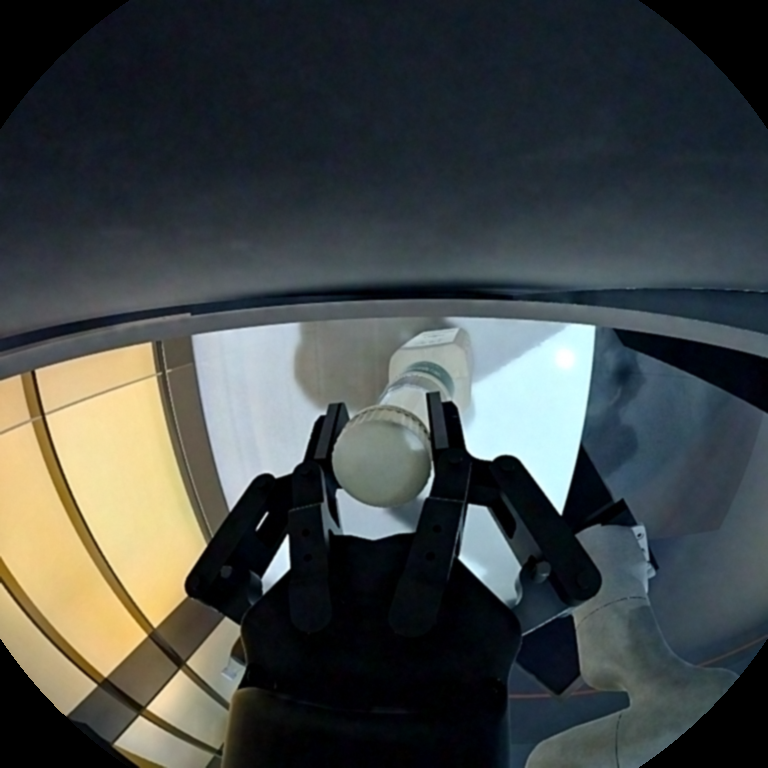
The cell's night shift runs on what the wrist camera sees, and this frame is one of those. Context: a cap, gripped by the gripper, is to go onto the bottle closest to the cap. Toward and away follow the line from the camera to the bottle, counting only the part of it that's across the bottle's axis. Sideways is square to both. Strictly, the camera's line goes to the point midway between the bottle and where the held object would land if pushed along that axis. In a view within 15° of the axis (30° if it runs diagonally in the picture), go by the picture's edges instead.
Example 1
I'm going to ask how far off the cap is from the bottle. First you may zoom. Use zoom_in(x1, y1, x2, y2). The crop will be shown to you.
zoom_in(350, 370, 510, 530)
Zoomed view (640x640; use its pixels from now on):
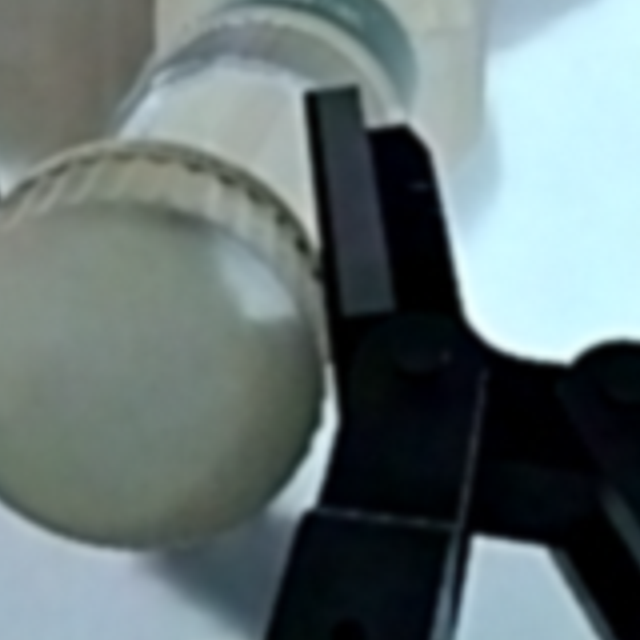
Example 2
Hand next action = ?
Tilt the cap's back end 6° left and 8° away from the camera, pivoting on its leading end. Shift the cap 0.002 m right and 0.004 m towards the camera. Then push it straight on.
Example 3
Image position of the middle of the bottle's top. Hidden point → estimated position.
(236, 195)
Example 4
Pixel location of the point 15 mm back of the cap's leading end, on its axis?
(128, 372)
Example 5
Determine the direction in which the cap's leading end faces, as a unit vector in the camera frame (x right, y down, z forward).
[0.12, -0.20, 0.97]
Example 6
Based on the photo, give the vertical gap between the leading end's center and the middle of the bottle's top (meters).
0.032 m
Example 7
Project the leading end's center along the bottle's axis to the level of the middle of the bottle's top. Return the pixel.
(211, 208)
